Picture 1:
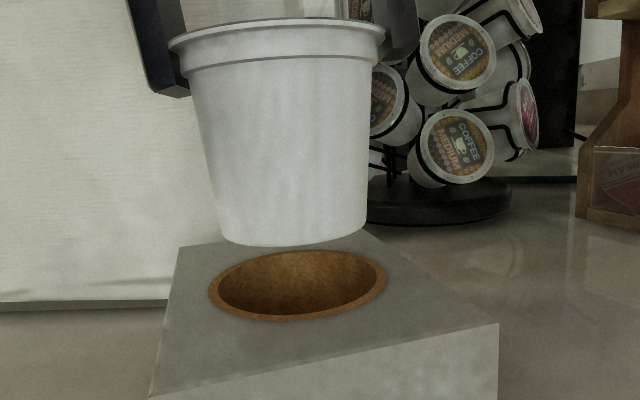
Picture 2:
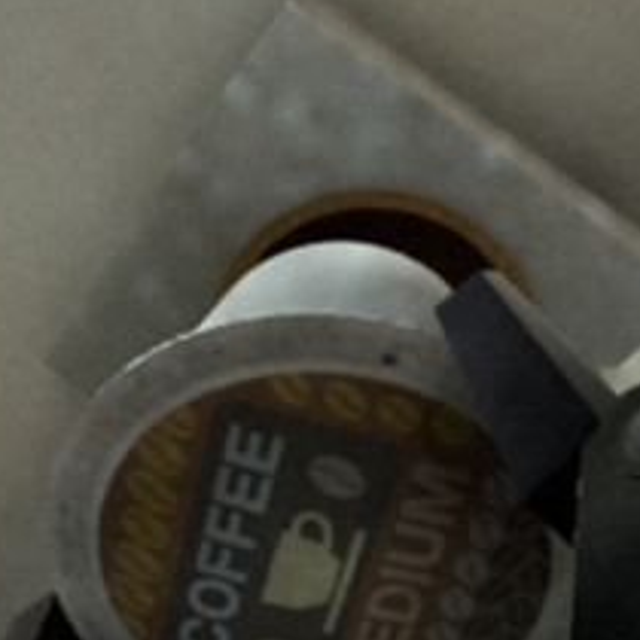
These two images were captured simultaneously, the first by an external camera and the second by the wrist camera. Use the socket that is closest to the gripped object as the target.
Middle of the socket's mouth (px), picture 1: (297, 277)
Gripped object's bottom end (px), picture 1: (294, 226)
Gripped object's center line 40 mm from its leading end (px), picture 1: (280, 65)
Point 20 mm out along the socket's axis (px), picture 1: (292, 207)
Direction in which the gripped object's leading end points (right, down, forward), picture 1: [0.07, 0.98, 0.18]
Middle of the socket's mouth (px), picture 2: (373, 350)
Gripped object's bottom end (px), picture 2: (343, 373)
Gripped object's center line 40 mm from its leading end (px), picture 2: (324, 546)
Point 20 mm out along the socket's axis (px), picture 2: (367, 408)
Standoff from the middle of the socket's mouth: 15.8 mm
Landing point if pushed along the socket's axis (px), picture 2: (350, 330)
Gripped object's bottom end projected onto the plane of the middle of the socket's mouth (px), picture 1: (299, 284)

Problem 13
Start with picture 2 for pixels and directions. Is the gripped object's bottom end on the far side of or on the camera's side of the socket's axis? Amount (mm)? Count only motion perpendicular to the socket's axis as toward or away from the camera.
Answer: Camera's side, 2.6 mm

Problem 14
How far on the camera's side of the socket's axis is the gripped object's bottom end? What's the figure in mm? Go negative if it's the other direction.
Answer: 2.6

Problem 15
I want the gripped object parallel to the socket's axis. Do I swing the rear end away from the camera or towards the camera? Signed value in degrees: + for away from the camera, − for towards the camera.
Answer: 0

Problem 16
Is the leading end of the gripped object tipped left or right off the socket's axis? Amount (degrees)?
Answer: Left, 1°

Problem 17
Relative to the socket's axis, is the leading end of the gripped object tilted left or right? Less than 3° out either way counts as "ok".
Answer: ok

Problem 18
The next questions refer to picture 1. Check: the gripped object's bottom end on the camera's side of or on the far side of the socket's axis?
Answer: Camera's side
